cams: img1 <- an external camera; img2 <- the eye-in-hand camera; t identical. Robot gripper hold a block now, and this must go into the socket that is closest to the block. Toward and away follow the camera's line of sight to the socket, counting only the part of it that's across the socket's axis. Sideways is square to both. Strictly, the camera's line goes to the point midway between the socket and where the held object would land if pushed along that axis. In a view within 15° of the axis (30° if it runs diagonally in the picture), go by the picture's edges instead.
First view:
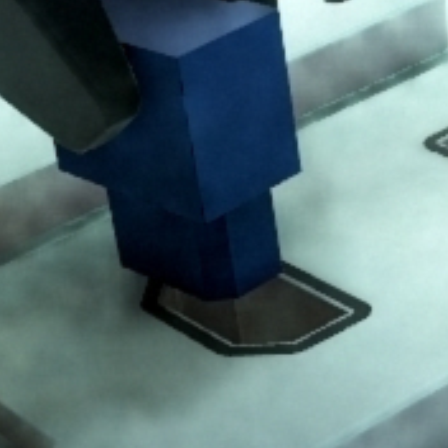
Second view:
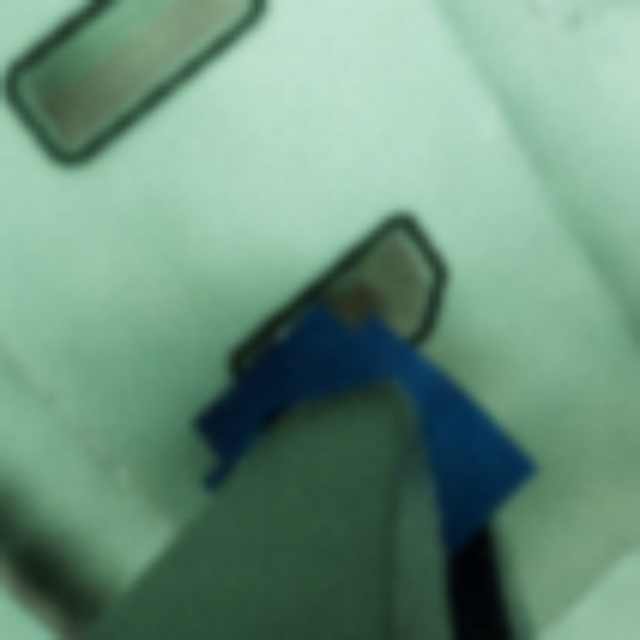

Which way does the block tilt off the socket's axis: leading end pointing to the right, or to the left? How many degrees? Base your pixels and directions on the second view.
0°
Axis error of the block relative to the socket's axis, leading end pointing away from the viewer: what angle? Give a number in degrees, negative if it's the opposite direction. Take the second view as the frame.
0
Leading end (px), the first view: (193, 266)
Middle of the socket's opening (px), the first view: (241, 300)
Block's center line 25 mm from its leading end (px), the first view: (152, 24)
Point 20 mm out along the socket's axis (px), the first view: (209, 103)
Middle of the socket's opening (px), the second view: (349, 330)
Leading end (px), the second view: (278, 385)
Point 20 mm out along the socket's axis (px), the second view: (458, 425)
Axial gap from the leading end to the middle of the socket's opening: 0 mm
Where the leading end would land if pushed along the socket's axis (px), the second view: (277, 384)
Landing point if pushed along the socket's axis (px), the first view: (194, 268)
